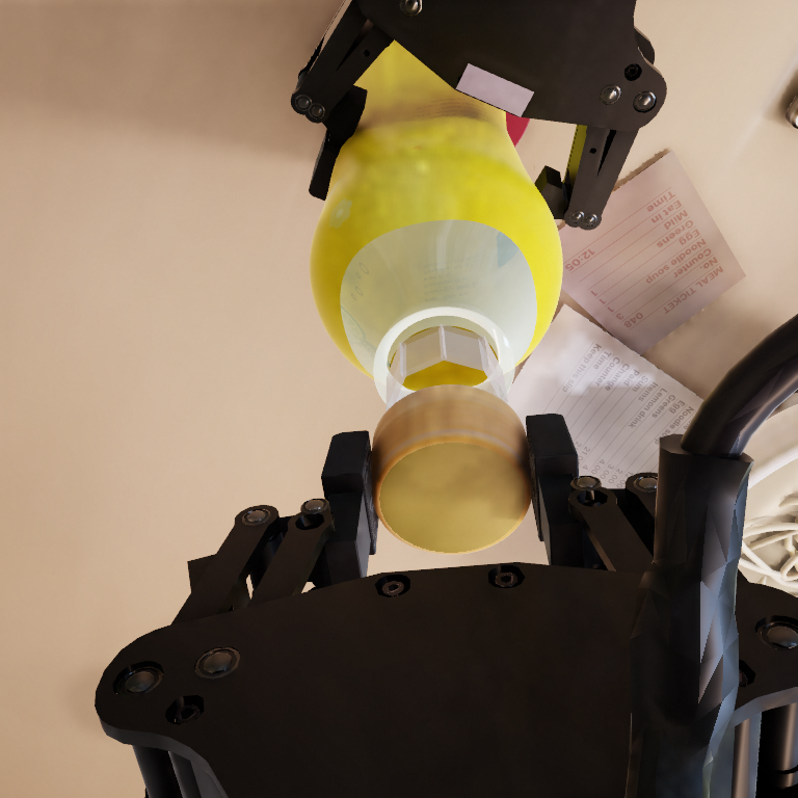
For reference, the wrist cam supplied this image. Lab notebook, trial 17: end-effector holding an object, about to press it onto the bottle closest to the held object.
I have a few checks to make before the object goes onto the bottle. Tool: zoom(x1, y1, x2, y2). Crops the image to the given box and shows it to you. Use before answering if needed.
zoom(310, 280, 580, 550)
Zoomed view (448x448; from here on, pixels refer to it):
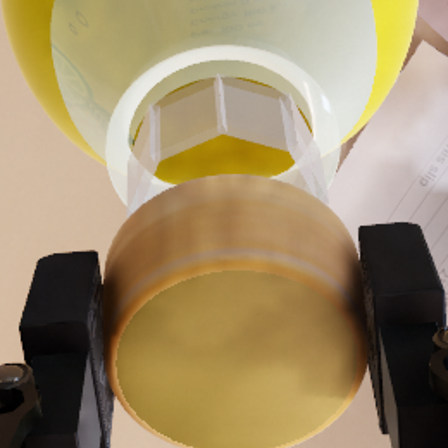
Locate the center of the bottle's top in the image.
(227, 209)
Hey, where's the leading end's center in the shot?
(231, 278)
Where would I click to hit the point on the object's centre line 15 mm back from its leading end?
(235, 358)
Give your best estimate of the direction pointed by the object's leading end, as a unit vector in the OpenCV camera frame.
[0.01, -0.57, 0.82]
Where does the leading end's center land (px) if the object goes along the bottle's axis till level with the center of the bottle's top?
(227, 221)
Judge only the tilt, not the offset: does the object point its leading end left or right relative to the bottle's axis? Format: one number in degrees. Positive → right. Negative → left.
1
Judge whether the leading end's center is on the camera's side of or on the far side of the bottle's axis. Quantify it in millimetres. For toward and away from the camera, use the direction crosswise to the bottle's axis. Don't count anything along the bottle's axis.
far side, 1.9 mm
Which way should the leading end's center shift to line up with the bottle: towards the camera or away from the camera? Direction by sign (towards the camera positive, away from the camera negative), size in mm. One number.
1.9
